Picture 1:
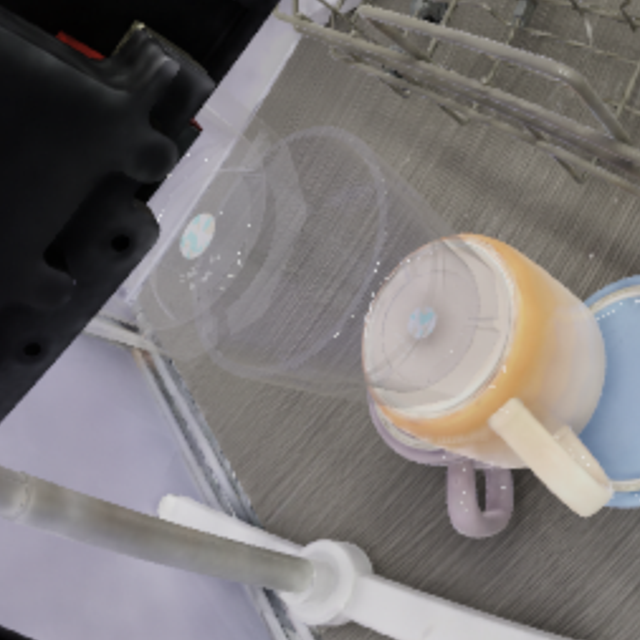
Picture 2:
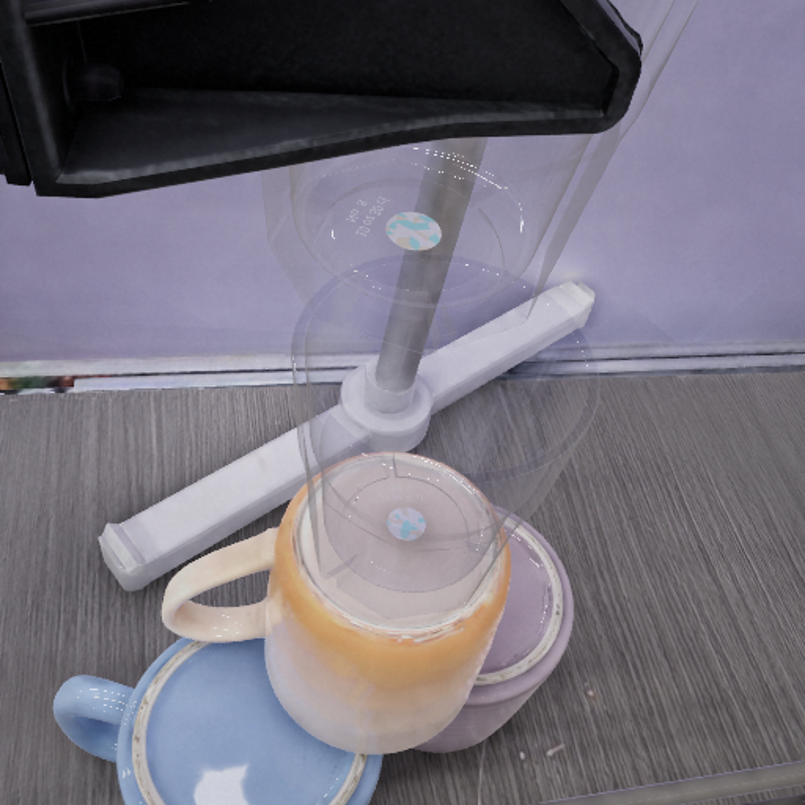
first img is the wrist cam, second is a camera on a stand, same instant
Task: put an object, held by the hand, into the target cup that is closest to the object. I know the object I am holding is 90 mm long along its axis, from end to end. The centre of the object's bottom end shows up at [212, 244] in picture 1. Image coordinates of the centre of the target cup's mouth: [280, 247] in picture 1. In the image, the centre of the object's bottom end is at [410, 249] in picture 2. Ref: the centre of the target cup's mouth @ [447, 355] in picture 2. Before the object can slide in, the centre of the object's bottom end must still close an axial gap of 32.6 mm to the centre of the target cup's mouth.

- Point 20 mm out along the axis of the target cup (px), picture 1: [234, 223]
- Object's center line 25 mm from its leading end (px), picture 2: [426, 164]
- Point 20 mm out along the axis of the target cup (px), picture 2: [461, 301]
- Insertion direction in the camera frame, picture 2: [-0.13, 0.64, 0.76]
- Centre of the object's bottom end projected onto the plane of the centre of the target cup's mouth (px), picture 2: [393, 343]
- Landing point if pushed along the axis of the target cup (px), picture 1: [292, 283]

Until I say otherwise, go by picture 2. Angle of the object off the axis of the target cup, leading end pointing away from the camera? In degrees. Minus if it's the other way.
3

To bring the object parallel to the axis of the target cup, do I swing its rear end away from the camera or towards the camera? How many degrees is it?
Away, 3°

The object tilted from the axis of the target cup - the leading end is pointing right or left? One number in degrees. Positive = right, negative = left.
-1

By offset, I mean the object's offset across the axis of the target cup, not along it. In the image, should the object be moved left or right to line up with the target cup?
Right

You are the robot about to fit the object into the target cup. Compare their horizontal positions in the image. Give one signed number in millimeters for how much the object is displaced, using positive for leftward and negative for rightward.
+15 mm

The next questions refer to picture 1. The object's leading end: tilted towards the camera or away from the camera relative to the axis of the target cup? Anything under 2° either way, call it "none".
none
